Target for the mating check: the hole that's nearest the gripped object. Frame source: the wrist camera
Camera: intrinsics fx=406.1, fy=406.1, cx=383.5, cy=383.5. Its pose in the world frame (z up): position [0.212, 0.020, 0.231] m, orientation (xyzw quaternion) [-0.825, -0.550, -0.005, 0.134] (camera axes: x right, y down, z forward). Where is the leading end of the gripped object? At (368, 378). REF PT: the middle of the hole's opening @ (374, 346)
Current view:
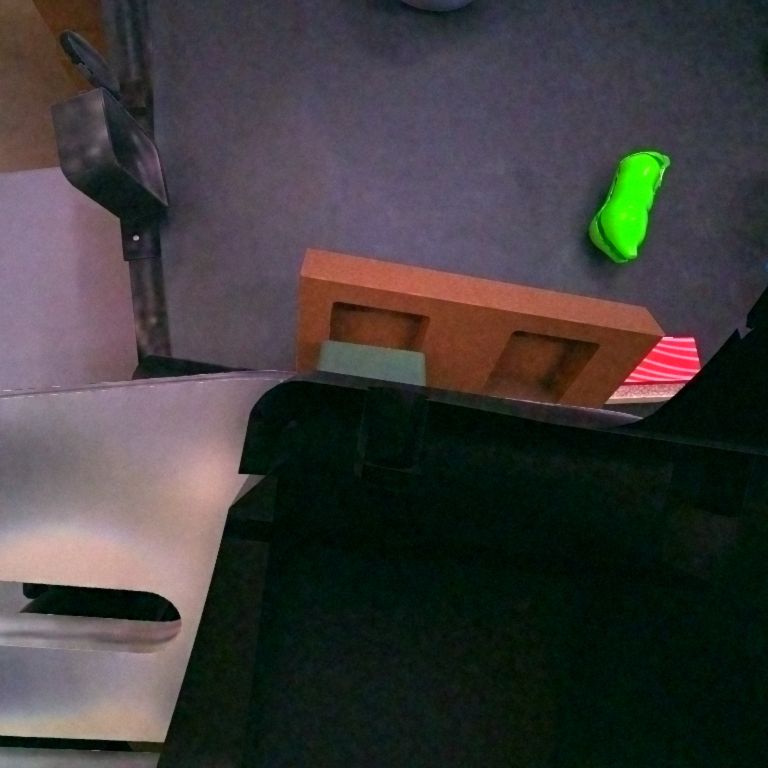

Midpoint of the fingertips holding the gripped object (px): (365, 412)
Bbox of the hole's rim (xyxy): [324, 300, 431, 384]
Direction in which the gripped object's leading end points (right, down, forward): [0.04, -0.79, 0.62]
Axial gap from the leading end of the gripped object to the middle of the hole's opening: 0.017 m
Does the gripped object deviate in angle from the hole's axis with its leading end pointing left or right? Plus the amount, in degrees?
Right, 1.3°
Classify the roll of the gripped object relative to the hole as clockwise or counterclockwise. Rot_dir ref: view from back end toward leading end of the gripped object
Counterclockwise
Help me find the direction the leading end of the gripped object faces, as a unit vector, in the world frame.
[-0.79, 0.45, -0.42]
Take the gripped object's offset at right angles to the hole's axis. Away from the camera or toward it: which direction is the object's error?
Away from the camera.
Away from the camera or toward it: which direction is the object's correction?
Toward the camera.
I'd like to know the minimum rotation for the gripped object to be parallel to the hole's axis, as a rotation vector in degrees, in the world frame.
[-3, -5, 0]
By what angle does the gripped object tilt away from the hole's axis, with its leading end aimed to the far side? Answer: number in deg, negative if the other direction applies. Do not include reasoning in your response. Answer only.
-5.7
